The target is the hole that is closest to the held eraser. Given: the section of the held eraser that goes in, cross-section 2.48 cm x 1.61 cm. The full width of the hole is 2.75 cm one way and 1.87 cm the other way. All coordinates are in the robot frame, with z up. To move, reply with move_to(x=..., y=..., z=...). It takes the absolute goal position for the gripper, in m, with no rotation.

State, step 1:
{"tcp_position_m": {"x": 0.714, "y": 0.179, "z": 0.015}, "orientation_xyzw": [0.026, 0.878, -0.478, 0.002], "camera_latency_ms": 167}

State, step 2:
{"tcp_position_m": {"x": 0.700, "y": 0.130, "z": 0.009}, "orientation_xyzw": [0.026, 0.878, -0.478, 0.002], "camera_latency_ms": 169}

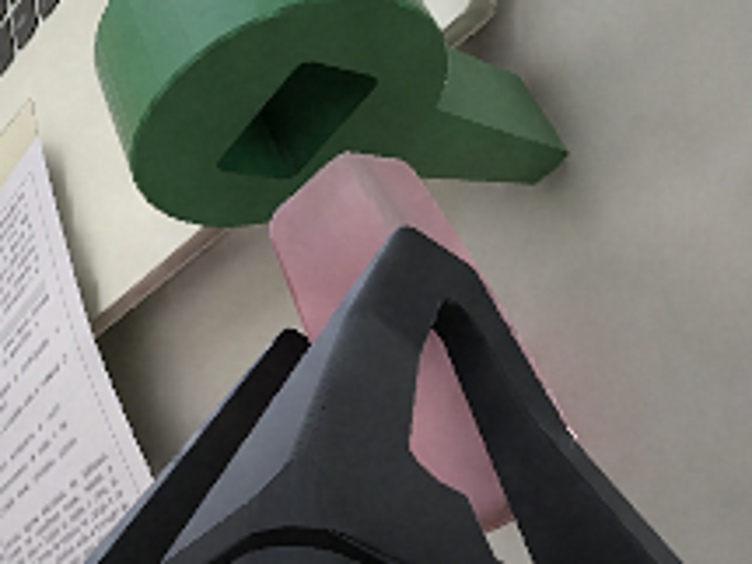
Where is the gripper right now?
{"x": 0.700, "y": 0.130, "z": 0.009}
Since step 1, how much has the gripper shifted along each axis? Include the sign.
{"x": -0.014, "y": -0.049, "z": -0.006}
